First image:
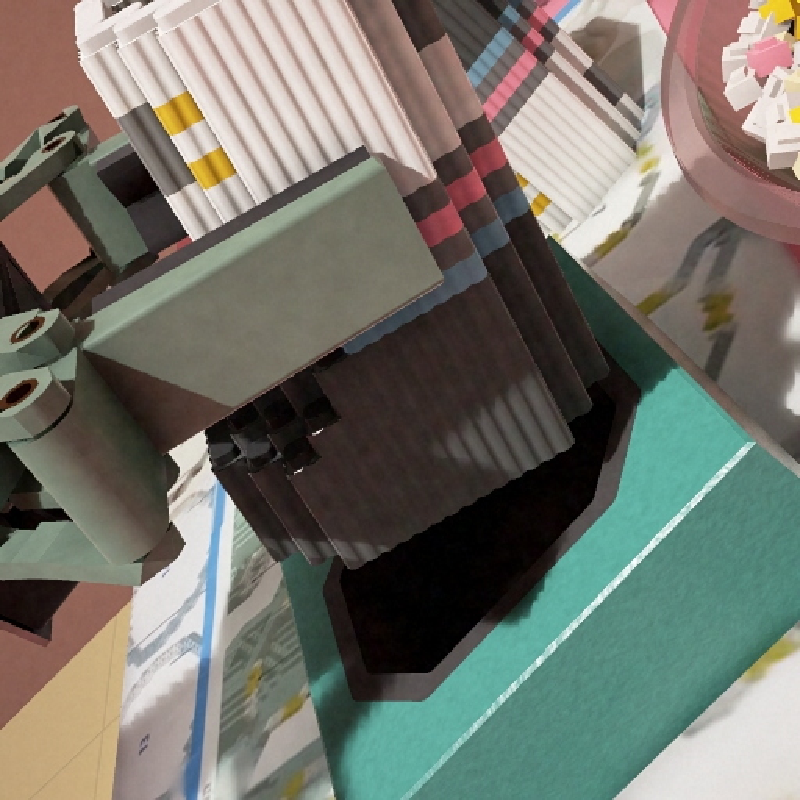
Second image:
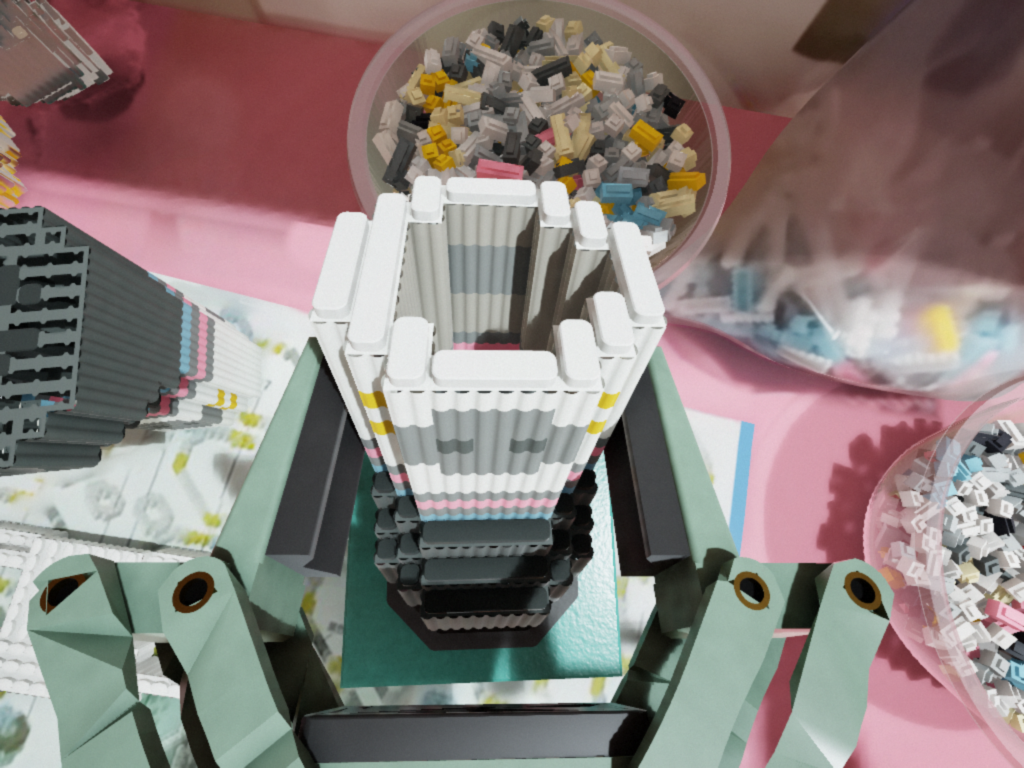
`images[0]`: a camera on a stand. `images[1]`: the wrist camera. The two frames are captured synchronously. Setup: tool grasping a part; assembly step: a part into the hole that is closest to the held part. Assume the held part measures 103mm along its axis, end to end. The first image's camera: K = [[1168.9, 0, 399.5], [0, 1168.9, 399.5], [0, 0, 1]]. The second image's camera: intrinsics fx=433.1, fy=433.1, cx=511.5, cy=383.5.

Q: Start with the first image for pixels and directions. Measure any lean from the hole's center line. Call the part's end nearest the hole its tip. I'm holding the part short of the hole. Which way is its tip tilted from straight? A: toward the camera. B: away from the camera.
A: B
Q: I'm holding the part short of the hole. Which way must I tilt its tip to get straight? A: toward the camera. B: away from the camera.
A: A
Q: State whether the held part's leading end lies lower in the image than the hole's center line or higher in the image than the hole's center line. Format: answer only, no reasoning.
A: higher
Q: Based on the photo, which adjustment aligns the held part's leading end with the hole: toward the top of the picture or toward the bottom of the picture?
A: down
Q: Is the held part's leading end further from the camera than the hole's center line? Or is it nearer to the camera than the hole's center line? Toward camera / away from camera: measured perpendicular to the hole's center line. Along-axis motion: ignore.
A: nearer
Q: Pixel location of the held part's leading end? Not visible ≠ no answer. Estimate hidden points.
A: x=420, y=425
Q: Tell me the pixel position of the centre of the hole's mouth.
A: x=465, y=500
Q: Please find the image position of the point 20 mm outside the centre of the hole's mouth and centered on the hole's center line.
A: x=399, y=458
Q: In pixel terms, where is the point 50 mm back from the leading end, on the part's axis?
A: x=307, y=236
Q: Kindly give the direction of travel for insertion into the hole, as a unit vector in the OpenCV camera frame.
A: [0.74, 0.50, 0.46]
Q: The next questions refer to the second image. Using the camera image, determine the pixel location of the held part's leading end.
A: x=484, y=506
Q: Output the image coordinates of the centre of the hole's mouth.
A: x=483, y=524
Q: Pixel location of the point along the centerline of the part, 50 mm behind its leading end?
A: x=487, y=445
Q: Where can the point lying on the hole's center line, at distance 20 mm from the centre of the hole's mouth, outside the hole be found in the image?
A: x=482, y=531
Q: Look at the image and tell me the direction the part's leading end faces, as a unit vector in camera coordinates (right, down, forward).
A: [-0.07, 0.56, 0.83]
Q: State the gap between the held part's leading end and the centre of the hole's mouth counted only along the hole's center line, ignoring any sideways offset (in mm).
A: 21.8 mm
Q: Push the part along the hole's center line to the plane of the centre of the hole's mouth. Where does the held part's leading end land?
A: x=484, y=502
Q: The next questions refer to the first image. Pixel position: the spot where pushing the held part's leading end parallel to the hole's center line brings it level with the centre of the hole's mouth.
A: x=492, y=473
